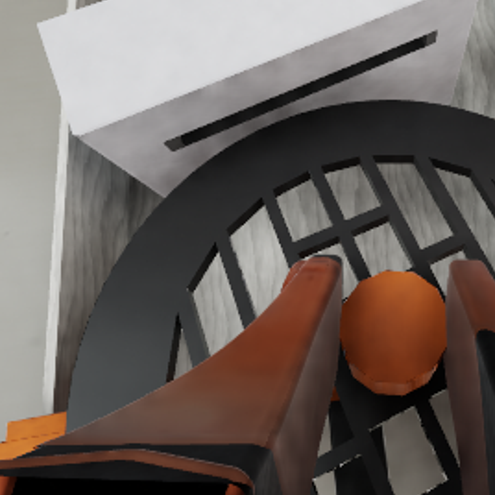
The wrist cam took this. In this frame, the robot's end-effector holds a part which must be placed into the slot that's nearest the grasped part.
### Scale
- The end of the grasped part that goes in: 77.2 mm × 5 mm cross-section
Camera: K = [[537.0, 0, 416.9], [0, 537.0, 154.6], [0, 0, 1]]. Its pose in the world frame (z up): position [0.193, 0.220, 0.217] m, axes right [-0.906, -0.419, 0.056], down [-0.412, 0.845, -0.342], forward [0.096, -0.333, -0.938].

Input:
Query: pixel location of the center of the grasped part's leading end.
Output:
[292, 120]
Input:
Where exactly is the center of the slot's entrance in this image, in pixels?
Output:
[309, 88]
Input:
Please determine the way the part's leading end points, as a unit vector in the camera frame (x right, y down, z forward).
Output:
[-0.44, -0.78, 0.45]
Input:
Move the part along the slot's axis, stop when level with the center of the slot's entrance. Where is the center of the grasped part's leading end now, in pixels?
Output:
[288, 112]
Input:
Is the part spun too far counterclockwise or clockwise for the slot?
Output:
Clockwise
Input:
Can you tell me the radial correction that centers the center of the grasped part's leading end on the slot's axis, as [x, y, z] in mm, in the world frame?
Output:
[-5.2, -6.6, 8.9]
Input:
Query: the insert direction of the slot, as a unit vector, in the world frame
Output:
[0.79, -0.62, 0.00]
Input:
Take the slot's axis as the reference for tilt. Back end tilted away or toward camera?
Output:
toward
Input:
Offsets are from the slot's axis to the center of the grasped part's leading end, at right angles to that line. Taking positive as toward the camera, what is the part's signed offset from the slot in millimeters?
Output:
-8 mm
